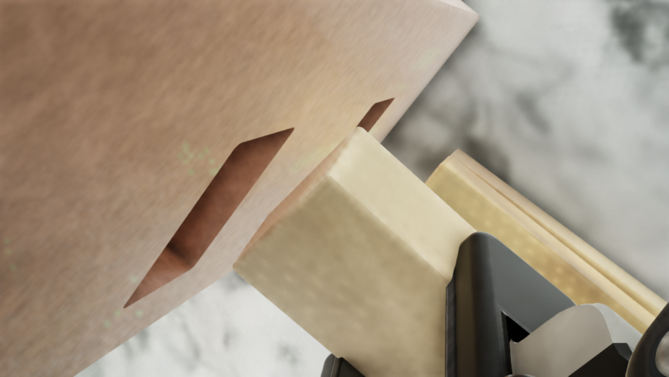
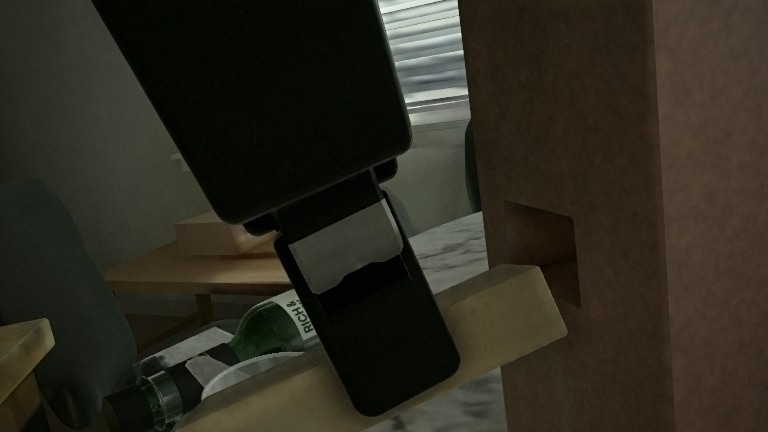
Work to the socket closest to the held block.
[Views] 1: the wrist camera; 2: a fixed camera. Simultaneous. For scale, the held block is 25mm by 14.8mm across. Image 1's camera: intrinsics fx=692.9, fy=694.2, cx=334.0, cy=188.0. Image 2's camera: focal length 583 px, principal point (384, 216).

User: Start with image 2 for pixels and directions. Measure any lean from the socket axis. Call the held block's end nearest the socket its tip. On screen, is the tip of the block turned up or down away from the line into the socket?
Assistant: up
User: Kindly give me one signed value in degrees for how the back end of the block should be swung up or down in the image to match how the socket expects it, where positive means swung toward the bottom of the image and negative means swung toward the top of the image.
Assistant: -10°
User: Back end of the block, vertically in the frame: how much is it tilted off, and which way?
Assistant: 10°, down
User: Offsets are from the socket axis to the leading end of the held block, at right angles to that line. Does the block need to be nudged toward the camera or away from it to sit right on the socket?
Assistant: Away from it
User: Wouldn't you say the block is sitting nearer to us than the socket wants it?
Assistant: Yes
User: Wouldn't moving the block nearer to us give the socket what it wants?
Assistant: No
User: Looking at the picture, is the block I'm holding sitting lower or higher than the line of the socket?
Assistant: lower
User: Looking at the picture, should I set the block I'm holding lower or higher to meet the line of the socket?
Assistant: higher
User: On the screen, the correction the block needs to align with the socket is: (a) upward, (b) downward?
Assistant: (a) upward
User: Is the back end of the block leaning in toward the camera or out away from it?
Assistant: away
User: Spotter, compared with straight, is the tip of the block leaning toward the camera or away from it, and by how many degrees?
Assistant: Toward the camera, 10°
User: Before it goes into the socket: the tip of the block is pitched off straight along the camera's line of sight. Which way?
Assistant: Toward the lens
